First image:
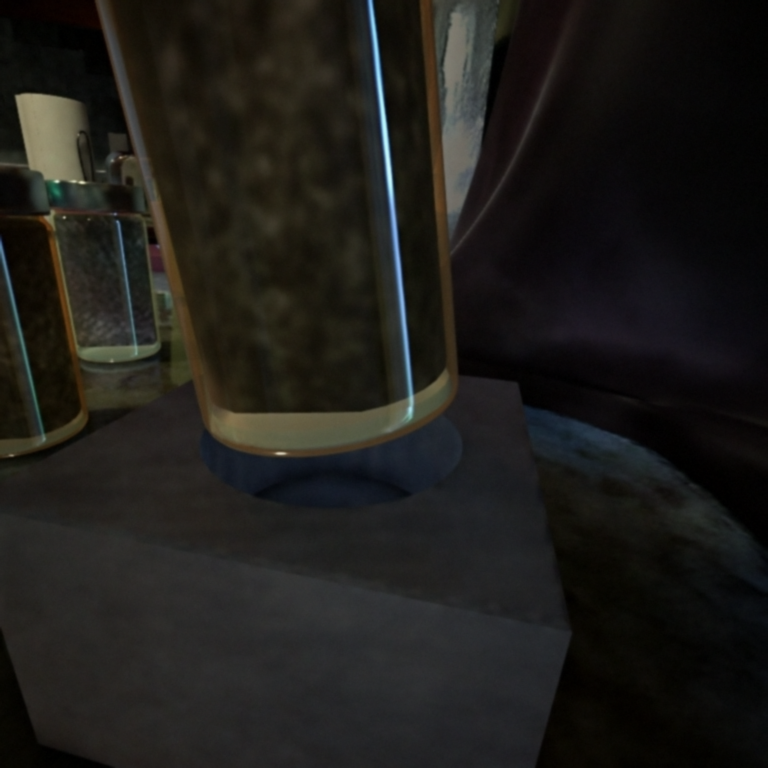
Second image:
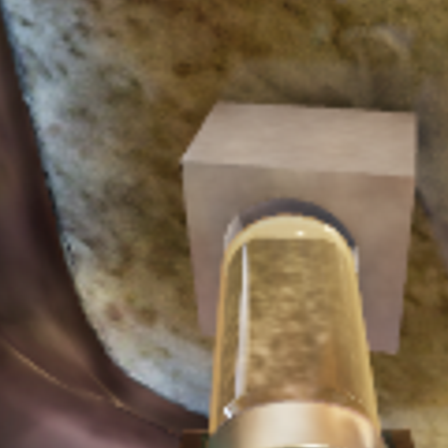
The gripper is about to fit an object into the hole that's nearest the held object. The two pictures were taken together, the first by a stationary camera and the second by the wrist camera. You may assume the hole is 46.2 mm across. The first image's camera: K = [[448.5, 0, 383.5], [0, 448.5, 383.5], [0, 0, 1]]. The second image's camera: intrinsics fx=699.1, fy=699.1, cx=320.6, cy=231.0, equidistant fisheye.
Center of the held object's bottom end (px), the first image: (336, 406)
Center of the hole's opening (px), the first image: (335, 430)
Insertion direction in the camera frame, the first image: [-0.06, 0.94, 0.35]
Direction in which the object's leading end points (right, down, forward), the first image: [0.12, 0.95, 0.30]
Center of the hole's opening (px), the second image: (290, 256)
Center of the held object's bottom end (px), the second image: (288, 265)
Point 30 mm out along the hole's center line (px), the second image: (274, 314)
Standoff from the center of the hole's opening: 5 mm
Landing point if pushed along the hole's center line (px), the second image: (290, 257)
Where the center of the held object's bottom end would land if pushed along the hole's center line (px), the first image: (335, 430)

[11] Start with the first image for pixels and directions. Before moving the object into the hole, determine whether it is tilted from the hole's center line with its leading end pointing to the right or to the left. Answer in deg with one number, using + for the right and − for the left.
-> 10

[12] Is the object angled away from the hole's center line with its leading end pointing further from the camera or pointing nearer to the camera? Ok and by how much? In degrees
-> 4° nearer
